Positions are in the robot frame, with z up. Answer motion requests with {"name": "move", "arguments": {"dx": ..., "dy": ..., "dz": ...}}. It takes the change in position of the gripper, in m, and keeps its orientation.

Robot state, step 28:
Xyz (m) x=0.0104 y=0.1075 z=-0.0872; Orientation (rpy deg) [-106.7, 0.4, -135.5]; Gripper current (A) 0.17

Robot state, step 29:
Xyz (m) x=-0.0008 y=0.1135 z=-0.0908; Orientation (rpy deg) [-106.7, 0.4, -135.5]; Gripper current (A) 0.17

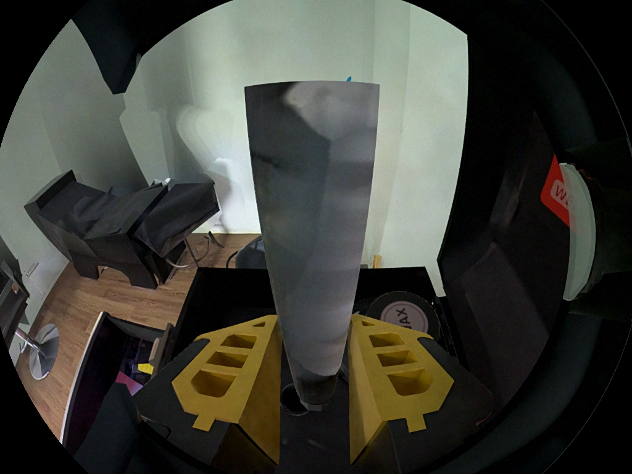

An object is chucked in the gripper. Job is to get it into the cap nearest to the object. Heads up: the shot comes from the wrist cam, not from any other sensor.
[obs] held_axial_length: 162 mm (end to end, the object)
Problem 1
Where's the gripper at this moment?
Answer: x=-0.0008 y=0.1135 z=-0.0908
